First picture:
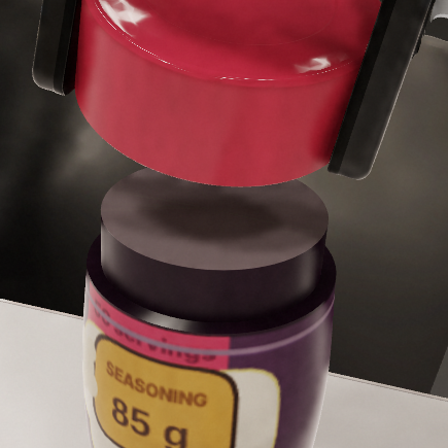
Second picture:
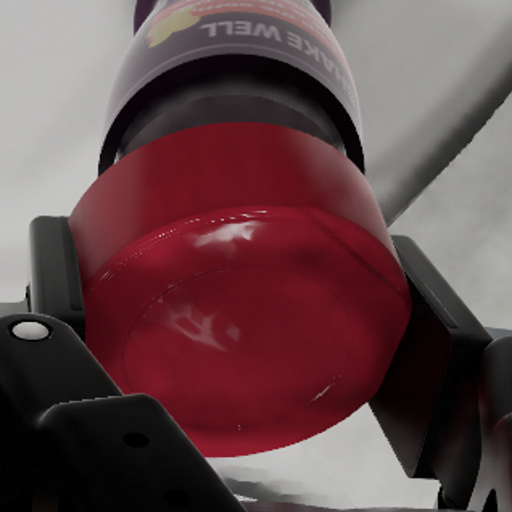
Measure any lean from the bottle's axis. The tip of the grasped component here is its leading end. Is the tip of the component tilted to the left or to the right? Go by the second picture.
The tip is tilted to the left.
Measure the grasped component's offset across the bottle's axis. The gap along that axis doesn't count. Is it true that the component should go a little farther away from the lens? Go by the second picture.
Yes
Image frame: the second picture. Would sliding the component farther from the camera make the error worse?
No
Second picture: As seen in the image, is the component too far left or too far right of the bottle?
Too far left
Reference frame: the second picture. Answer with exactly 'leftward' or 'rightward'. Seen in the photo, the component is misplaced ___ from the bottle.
leftward
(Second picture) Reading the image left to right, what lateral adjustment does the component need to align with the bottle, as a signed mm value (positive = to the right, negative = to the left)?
+1.4 mm
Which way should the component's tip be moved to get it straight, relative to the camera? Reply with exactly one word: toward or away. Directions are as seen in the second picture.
away
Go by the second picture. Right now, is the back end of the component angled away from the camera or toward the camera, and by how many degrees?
Away from the camera, 12 degrees
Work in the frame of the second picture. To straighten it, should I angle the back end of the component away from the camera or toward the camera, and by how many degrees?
Toward the camera, 12 degrees
